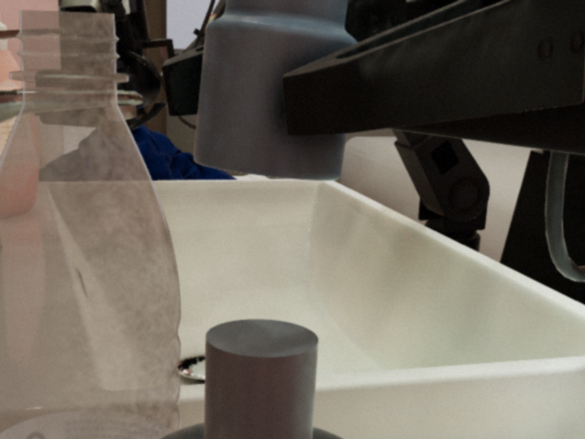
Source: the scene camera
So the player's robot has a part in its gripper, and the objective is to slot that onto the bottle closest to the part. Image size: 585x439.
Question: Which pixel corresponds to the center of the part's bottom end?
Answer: (266, 170)
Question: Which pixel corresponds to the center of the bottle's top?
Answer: (262, 337)
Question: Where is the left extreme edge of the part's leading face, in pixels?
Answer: (193, 162)
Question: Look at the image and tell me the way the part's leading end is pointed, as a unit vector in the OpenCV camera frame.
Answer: [-0.12, 0.96, 0.27]
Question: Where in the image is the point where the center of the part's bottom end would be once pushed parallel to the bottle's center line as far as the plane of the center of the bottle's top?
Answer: (260, 330)
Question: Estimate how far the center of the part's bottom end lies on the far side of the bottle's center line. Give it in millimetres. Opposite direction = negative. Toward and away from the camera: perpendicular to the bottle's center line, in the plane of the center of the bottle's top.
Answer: +3.9
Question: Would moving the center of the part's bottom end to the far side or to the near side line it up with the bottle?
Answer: near side
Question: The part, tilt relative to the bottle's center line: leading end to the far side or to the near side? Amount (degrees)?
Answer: 5° to the near side
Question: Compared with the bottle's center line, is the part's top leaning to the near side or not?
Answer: no
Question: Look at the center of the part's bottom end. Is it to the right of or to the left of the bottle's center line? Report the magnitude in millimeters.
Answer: 0.4 mm left
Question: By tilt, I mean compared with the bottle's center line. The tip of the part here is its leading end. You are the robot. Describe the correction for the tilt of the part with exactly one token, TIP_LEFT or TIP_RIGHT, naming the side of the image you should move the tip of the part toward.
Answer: TIP_RIGHT
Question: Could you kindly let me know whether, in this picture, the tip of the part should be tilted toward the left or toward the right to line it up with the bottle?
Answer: The tip should be tilted toward the right.
